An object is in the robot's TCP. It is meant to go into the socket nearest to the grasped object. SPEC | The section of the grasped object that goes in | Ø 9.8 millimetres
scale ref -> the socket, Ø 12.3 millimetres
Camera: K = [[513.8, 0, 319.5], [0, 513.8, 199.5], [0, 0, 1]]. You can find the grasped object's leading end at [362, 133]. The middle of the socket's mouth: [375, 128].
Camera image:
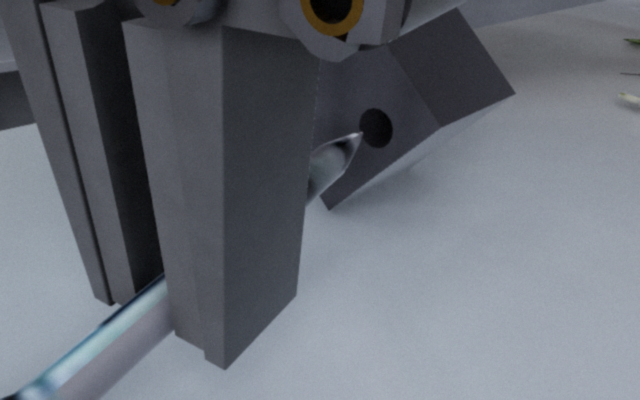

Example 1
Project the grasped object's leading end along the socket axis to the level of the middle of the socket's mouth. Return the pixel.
[376, 127]
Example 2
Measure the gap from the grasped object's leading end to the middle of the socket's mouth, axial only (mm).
7.3 mm
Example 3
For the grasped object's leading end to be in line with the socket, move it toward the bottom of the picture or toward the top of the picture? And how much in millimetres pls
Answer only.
down, 0.1 mm
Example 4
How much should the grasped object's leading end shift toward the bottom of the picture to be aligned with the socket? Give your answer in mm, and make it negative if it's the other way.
0.1
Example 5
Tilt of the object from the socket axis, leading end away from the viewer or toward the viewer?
away
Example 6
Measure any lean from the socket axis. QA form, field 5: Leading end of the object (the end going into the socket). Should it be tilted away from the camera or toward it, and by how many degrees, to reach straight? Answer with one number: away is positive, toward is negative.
-4°
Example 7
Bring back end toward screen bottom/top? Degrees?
Toward screen top, 12°
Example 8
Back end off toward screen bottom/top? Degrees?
Toward screen bottom, 12°
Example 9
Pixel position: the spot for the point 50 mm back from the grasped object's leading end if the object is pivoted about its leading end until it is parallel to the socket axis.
[232, 183]
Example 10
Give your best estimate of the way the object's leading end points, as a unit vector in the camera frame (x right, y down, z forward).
[0.52, -0.49, 0.70]
